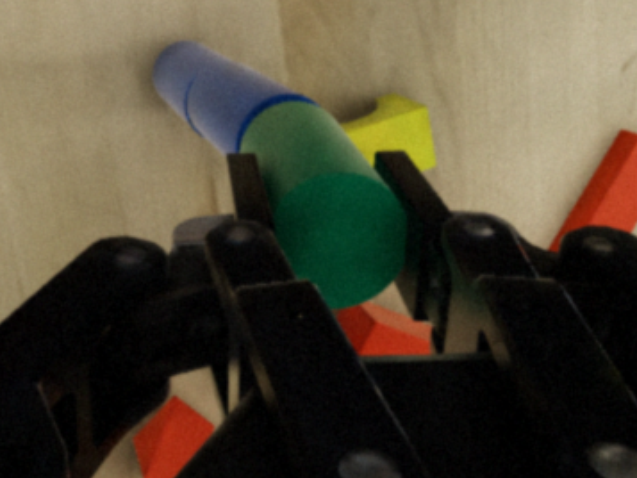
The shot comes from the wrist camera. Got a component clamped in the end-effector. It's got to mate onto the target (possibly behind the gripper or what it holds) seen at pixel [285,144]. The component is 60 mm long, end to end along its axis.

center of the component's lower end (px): [292, 152]
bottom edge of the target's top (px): [284, 194]
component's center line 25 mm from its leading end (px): [308, 183]
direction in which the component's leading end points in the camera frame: [-0.06, -0.25, 0.97]
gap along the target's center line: 6.5 mm
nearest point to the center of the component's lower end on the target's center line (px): [294, 150]
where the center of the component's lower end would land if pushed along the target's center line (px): [284, 145]
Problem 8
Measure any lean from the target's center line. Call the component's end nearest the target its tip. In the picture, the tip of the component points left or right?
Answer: right
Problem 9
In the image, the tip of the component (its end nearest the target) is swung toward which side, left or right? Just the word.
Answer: right
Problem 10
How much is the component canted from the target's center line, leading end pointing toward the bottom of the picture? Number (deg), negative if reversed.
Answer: -1
